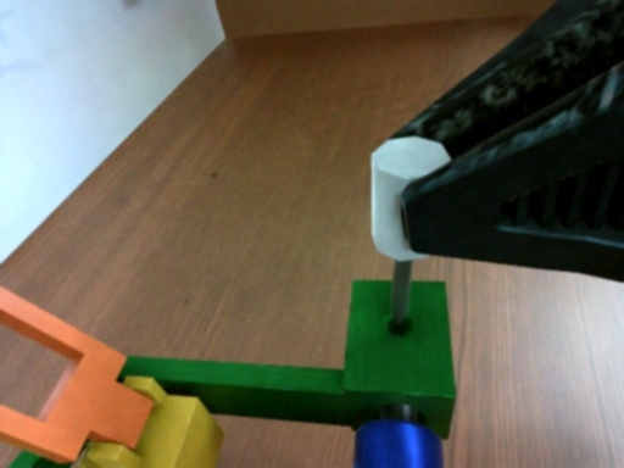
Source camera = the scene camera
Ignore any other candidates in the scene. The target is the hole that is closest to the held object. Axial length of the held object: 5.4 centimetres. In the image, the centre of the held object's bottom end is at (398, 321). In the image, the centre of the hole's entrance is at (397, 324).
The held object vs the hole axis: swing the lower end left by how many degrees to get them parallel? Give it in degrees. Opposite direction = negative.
-3

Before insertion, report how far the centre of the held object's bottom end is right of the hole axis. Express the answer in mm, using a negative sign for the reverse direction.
0.3

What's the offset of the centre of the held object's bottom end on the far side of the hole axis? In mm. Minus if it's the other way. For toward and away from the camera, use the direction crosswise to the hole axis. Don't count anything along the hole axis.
0.1

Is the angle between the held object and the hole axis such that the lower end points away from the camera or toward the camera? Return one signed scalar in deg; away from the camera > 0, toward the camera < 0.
-1

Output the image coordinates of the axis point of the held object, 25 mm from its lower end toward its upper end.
(403, 259)

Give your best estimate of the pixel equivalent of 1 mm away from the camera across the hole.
3.0

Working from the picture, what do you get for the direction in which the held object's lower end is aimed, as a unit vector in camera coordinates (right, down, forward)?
[0.10, 0.73, 0.68]

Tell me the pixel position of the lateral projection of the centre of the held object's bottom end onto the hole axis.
(397, 321)

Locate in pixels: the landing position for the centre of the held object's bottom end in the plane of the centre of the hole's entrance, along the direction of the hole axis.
(398, 323)
